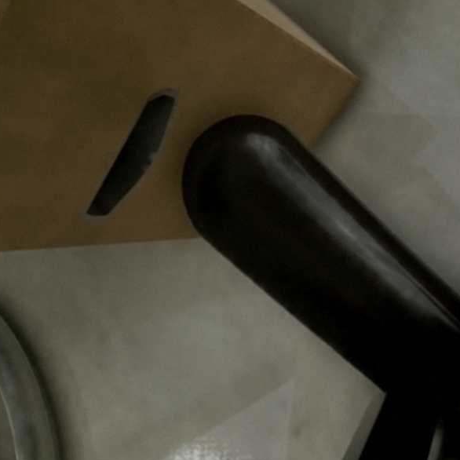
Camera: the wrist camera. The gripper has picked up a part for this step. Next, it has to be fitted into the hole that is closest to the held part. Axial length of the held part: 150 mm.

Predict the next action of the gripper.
Tilt the part's back end 8.8° left and 14.9° toward the camera, pivoting on its leading end. Move the part 9.2 mm left and 1.3 mm away from the camera. Then push it straight in.

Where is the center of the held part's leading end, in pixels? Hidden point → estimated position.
[196, 144]

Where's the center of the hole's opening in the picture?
[135, 159]

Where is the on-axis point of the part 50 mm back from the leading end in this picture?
[421, 332]

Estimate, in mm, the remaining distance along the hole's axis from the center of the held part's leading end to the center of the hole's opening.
5.6 mm

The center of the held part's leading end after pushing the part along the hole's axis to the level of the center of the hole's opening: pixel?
[177, 123]
